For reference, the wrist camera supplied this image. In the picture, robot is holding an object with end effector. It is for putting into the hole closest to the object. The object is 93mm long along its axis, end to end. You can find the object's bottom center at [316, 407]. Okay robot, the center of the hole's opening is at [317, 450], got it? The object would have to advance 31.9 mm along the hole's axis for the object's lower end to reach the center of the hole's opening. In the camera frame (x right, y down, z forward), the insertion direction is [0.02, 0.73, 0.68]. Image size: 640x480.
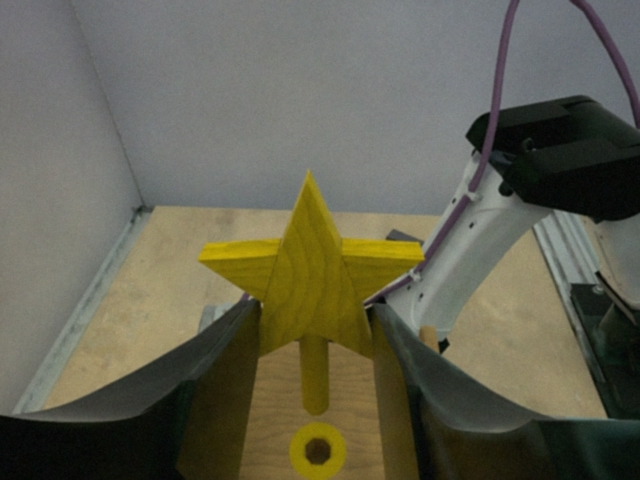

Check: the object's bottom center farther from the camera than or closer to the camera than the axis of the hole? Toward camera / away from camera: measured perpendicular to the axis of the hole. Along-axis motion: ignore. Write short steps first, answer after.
Bottom at [316, 407], hole at [317, 450]
Gap along the axis ≈ 31.9 mm
Pushed straight in, it lands at [318, 443]
Its miss has a component of 6.5 px farther from the camera
Scale that way ≈ 2.4 px/mm
Offset = 6.5 / 2.4 = 2.7 mm
=> Farther
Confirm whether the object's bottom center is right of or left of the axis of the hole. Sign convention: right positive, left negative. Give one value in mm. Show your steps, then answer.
Bottom at [316, 407], hole at [317, 450]
Gap along the axis ≈ 31.9 mm
Pushed straight in, it lands at [318, 443]
Its miss has a component of 0.6 px right
Scale that way ≈ 2.36 px/mm
Offset = 0.6 / 2.36 = 0.3 mm
=> 0.3
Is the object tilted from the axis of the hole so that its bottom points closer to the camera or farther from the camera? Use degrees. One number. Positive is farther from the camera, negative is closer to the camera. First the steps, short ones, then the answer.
If it were straight, the object would be seen about 27° from end-on
It's seen about 42° from end-on
Its top leans 42 - 27 = 15° farther from the camera, so its bottom points closer to the camera
=> -15
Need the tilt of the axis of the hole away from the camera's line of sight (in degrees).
22
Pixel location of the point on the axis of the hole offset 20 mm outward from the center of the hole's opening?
[316, 429]
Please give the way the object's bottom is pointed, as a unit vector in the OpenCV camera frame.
[0.02, 0.89, 0.47]
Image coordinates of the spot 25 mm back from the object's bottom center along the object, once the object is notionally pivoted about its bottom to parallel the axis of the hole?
[314, 372]
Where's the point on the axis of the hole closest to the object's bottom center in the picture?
[315, 414]
